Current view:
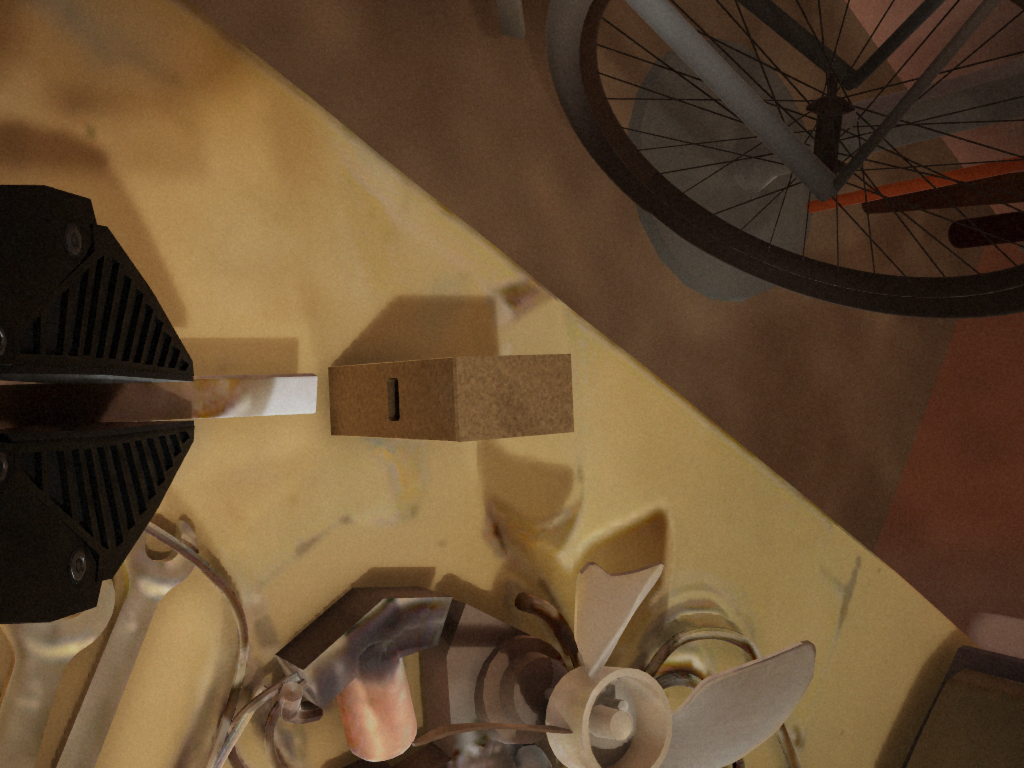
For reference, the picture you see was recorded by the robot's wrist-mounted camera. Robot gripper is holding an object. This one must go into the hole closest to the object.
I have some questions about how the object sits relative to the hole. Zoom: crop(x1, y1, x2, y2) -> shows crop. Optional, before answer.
crop(150, 250, 450, 550)
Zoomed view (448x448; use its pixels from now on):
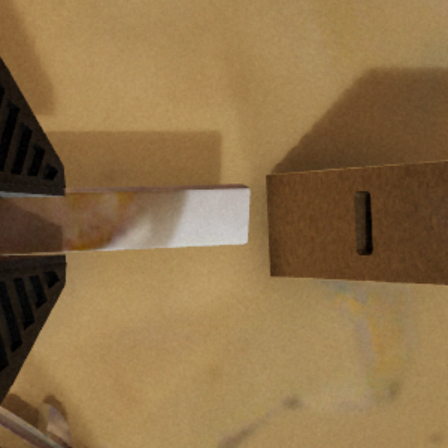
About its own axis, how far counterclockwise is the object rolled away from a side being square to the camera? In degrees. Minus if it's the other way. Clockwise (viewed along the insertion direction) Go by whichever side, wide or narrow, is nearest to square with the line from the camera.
-11
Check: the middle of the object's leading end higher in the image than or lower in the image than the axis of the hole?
higher
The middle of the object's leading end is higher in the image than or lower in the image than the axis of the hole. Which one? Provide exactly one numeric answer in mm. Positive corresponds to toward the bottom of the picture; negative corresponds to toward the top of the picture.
-2.5
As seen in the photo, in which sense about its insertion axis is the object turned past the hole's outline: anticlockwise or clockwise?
clockwise
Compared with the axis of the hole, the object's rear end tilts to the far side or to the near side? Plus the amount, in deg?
far side, 1°
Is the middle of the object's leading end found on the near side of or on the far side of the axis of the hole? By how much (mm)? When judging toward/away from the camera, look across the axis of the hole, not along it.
far side, 2.9 mm
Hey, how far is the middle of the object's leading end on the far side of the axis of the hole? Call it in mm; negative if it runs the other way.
2.9
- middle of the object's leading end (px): [243, 213]
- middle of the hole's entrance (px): [363, 223]
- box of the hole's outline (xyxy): [353, 190, 373, 255]
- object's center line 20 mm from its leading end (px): [121, 218]
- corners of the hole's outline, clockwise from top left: [353, 191], [370, 190], [373, 255], [356, 255]
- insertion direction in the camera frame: [0.81, -0.04, 0.59]
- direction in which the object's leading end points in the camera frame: [0.81, -0.03, 0.58]
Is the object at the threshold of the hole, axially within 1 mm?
no
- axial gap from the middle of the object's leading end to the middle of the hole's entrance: 20.2 mm
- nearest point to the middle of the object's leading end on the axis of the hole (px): [252, 229]
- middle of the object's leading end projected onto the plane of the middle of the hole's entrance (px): [354, 208]
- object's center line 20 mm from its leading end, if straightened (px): [122, 219]
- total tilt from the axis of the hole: 1°
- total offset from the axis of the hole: 3.9 mm
